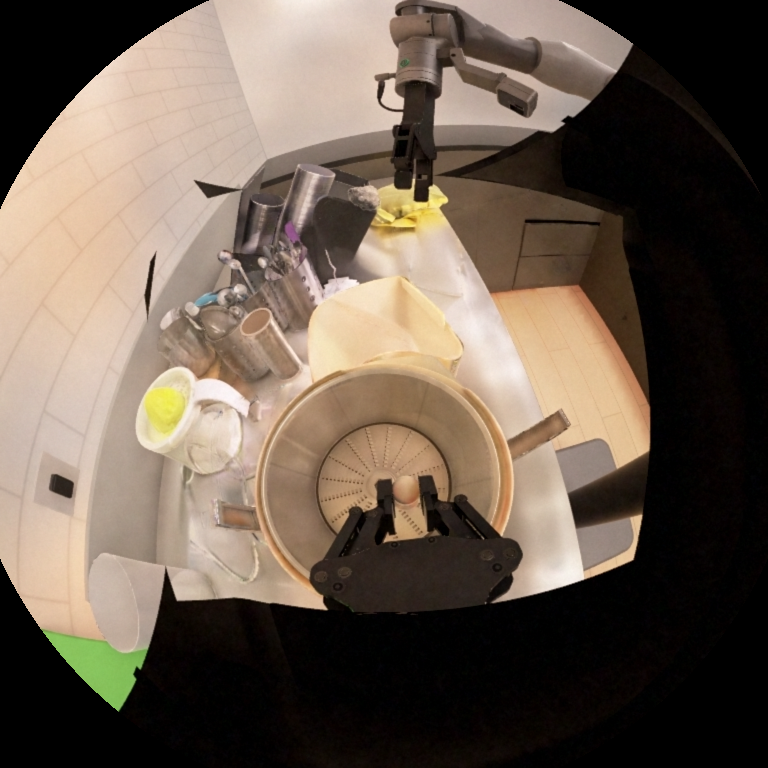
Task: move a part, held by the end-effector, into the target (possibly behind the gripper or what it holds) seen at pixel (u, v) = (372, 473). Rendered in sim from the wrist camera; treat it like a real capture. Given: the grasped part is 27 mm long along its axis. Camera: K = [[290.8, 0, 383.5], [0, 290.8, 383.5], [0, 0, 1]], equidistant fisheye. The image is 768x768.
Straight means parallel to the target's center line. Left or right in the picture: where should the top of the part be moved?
Left
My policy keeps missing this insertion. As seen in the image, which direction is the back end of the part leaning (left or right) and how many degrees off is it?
Right, 6 degrees
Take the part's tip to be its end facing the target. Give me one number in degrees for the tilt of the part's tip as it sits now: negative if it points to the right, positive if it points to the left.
+6°
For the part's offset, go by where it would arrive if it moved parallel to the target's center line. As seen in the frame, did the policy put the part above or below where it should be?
Below
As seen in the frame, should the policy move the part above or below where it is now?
Above
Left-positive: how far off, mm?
-22.8 mm
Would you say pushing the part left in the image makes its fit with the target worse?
No
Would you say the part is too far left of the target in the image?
No
